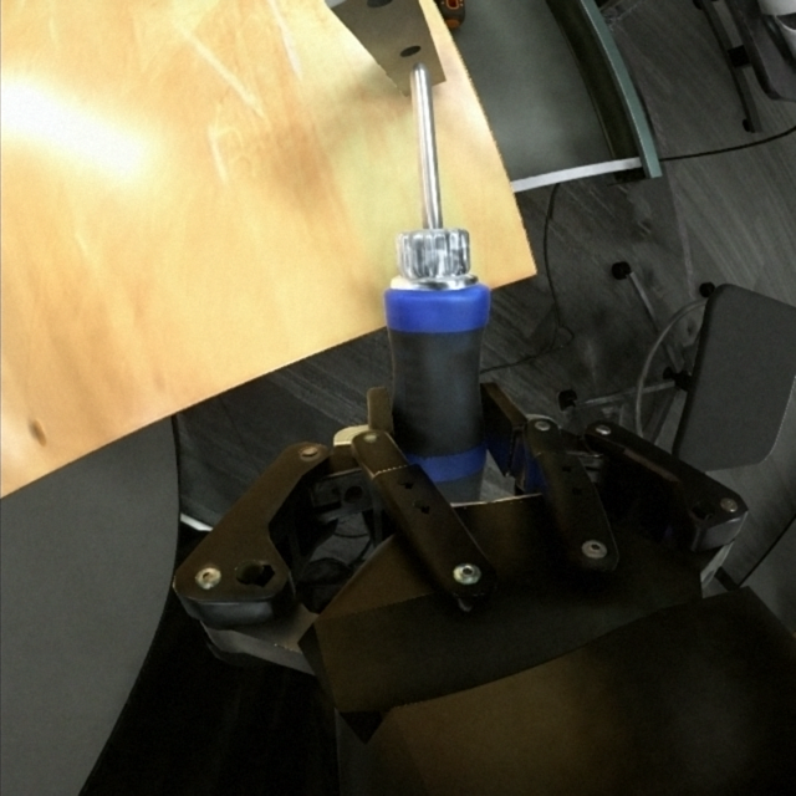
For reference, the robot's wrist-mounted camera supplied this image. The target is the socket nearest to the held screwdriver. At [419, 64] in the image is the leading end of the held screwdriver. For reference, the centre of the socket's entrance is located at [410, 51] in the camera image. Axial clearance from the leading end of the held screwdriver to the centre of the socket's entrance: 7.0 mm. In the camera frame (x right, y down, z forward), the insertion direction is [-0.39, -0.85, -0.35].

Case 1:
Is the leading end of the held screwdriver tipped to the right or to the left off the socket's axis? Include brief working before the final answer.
Leading end at [419, 64]
50 mm back along its center line: [429, 207]
If it were straight, that would be at [480, 197]
The difference has a component of 50.0 px to the left
At about 3.1 px/mm, that's 50.0 / 3.1 = 16.1 mm
Its back end leans asin(16.1 / 50) = 19° that way, so its leading end points to the right
=> right
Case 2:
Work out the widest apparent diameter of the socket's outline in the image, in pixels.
22
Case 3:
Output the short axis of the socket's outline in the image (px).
8
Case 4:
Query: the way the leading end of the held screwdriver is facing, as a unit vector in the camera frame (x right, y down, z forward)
[-0.07, -0.91, -0.42]
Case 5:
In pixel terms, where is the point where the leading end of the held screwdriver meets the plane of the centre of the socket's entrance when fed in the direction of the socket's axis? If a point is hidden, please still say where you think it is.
[410, 47]
